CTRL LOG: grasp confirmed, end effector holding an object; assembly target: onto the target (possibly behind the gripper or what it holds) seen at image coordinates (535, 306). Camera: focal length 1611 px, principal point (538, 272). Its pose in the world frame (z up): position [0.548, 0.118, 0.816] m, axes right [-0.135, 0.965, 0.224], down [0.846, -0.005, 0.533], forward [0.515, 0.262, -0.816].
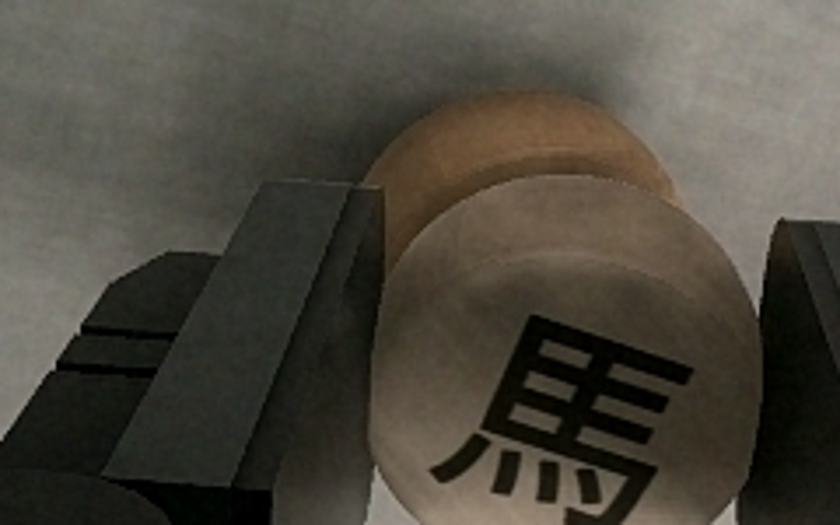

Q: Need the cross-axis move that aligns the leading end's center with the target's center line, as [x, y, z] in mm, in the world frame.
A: [2.7, 0.0, 0.0]
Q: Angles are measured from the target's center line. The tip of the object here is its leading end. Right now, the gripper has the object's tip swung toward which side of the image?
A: Right
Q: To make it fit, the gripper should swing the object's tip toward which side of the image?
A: Left
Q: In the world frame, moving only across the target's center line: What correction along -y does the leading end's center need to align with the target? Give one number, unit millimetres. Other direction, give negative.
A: 0.0
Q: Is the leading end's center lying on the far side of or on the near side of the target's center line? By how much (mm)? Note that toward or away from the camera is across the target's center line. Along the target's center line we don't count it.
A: Near side, 2.4 mm
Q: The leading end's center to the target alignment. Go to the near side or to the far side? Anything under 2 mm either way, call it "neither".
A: Far side
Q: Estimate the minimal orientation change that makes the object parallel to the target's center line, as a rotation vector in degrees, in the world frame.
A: [-15, 0, 0]
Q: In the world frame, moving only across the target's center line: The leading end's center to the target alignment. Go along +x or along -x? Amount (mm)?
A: +x, 2.7 mm
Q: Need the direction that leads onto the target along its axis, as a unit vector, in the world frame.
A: [0.00, 0.00, -1.00]
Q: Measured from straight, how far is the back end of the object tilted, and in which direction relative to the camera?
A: 7°, toward the camera
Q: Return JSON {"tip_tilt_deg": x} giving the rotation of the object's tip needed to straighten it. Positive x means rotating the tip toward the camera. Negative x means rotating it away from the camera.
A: {"tip_tilt_deg": 7}
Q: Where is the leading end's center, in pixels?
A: (565, 333)
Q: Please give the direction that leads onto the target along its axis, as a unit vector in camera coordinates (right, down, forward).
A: [-0.22, -0.53, 0.82]
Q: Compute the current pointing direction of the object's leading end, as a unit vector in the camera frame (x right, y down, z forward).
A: [0.03, -0.51, 0.86]
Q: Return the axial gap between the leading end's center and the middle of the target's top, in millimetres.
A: 7.4 mm
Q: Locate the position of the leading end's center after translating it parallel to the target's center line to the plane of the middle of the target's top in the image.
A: (540, 273)
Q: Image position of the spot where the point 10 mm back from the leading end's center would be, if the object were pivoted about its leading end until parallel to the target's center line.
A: (605, 426)
